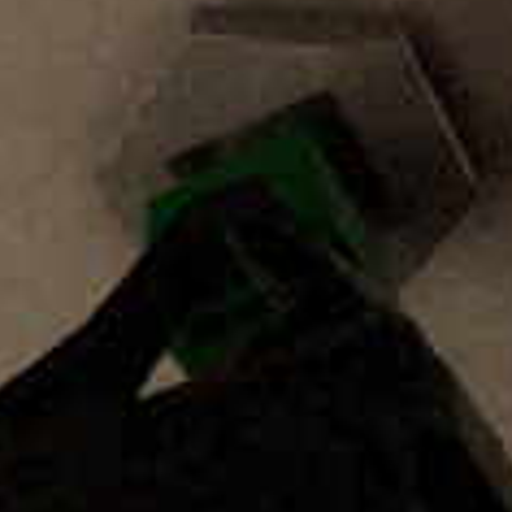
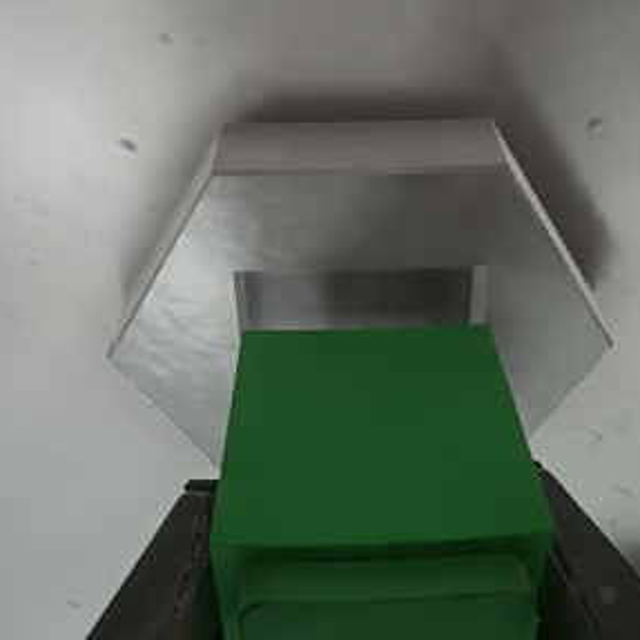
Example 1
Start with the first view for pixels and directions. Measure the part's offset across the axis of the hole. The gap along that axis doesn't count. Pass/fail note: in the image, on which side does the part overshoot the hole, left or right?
Left

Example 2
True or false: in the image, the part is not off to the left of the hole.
False

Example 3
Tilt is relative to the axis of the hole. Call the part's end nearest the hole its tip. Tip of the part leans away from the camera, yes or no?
Yes

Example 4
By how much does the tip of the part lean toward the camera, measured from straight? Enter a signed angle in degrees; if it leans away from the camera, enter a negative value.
-3°

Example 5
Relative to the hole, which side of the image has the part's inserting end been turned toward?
Left

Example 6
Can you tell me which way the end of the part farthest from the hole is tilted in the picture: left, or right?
Right

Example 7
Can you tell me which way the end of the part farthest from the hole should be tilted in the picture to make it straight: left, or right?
Left

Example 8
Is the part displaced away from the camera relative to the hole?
Yes

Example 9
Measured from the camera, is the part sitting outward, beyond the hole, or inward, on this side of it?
Outward
